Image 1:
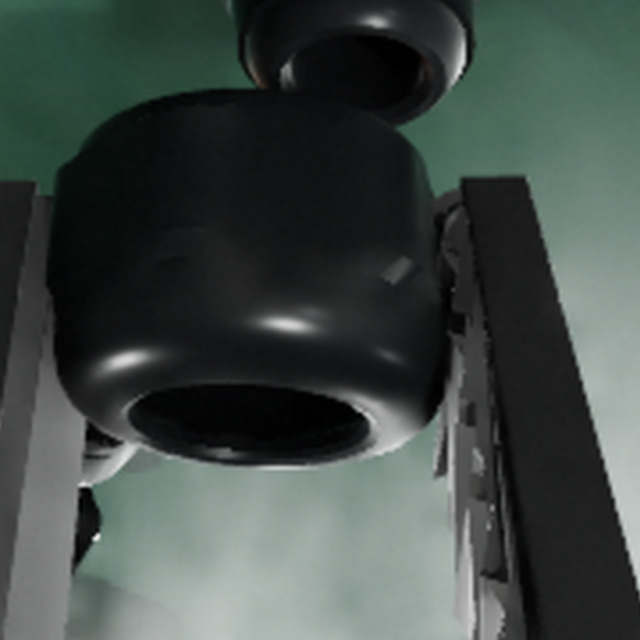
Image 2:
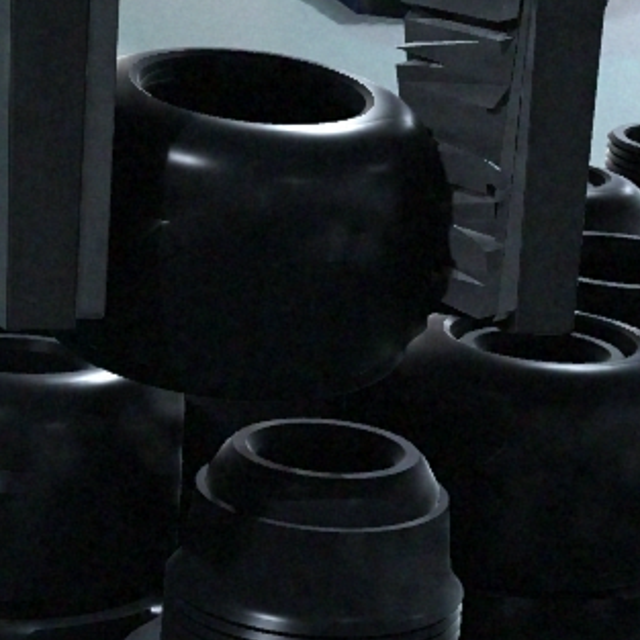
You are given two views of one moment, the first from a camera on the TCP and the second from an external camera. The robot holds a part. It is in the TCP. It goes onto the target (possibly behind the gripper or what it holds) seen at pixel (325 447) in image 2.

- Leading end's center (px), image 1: (247, 176)
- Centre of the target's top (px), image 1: (355, 81)
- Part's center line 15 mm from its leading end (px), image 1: (247, 311)
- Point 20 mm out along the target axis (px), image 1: (365, 236)
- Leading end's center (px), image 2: (223, 329)
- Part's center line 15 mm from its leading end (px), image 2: (239, 193)
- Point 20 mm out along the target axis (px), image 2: (341, 266)
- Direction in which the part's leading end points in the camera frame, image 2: [-0.13, 0.92, 0.37]
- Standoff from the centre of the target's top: 13.1 mm
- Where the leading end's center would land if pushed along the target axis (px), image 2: (214, 448)
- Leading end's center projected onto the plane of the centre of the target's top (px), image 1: (248, 79)
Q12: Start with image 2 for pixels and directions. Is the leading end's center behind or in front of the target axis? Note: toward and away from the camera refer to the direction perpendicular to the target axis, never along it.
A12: In front
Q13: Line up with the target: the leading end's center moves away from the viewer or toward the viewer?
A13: Away
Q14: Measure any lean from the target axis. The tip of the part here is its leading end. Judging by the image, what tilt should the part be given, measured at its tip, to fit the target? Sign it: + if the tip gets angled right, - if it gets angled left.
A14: 2°
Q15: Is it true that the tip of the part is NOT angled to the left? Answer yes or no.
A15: no
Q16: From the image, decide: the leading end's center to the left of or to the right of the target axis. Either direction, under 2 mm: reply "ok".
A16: Left
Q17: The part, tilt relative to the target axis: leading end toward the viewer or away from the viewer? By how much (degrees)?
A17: 6 degrees away
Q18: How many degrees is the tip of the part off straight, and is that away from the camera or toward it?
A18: 6°, away from the camera
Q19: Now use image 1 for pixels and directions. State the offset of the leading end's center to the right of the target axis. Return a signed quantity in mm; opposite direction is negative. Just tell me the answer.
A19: -12.2
